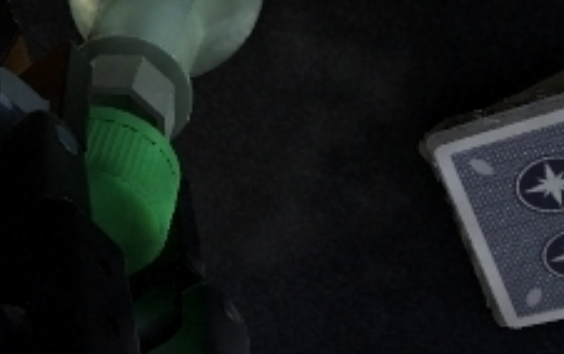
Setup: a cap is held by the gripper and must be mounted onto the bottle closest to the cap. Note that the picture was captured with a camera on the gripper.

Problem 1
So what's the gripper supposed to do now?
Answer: Tilt the cap's back end 5° closer to the camera, pivoting on its leading end. Move the cap 1.0 mm left. Then push it straight on.
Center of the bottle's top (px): [111, 134]
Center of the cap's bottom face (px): [105, 167]
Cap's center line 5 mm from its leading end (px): [99, 185]
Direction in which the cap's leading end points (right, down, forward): [0.25, -0.60, 0.76]
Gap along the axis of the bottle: 9.9 mm
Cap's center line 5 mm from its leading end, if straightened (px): [99, 183]
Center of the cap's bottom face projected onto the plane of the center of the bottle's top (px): [116, 136]
